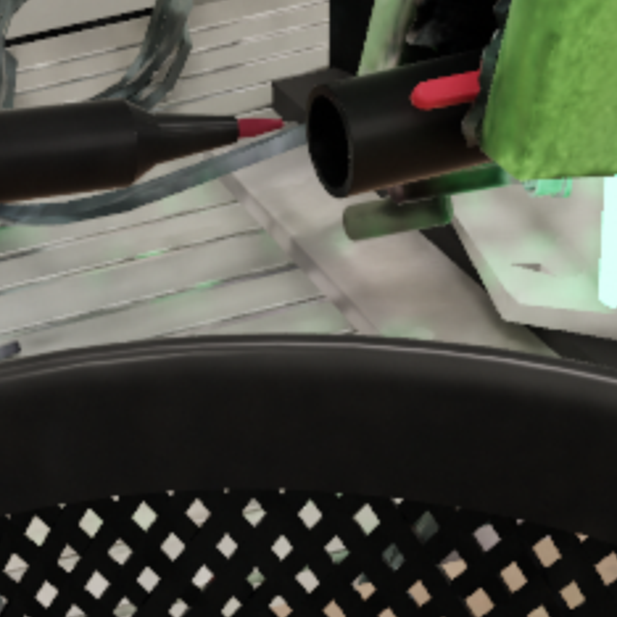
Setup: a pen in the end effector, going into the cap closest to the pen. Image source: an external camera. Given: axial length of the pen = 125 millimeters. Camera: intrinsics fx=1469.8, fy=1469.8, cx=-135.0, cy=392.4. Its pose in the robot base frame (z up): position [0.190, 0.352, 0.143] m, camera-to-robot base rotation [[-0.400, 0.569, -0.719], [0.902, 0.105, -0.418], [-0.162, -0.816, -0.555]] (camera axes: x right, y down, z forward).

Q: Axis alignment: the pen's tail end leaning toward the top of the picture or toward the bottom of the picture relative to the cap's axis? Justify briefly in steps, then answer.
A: Leading end at [283, 123]
20 mm back along its center line: [82, 147]
If it were straight, that would be at [82, 170]
The difference has a component of 22.7 px toward the top of the picture
At about 10.61 px/mm, that's 22.7 / 10.61 = 2.1 mm
Its tail end leans asin(2.1 / 20) = 6° that way, so its leading end points toward the bottom of the picture
Answer: up
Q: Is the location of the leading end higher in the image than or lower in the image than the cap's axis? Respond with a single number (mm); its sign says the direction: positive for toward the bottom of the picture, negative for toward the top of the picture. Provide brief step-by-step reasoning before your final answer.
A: Leading end at [283, 123], cap at [328, 142]
Gap along the axis ≈ 2.2 mm
Pushed straight in, it lands at [306, 118]
Its miss has a component of 28.4 px toward the top of the picture
Scale that way ≈ 10.62 px/mm
Offset = 28.4 / 10.62 = 2.7 mm
Answer: -2.7
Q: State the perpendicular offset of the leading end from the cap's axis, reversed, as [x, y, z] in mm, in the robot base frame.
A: [4.2, 2.8, -0.4]
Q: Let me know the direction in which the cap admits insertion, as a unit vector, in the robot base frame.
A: [-0.55, 0.83, 0.01]
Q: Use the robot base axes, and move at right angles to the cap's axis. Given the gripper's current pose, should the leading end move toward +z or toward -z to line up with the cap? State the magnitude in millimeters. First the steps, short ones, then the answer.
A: Move toward the bottom of the picture ≈ 2.7 mm, along [0.39, 0.26, -0.88]
Move away from the viewer ≈ -4.3 mm, along [-0.74, -0.48, -0.47]
z: 2.7 × -0.88 + -4.3 × -0.47 = -0.4 mm
Answer: -z, 0.4 mm
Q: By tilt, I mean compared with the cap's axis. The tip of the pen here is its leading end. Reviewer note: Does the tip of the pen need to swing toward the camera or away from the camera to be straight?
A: The tip needs to swing 4° toward the camera.
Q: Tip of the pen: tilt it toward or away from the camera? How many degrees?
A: Toward, 4°
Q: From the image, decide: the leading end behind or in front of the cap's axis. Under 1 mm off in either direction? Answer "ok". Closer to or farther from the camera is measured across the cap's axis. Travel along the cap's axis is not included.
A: behind
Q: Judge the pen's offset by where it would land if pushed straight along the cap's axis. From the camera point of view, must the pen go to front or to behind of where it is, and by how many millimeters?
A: To front, 4.3 mm
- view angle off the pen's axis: 67 deg
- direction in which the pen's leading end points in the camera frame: [0.98, -0.13, 0.11]
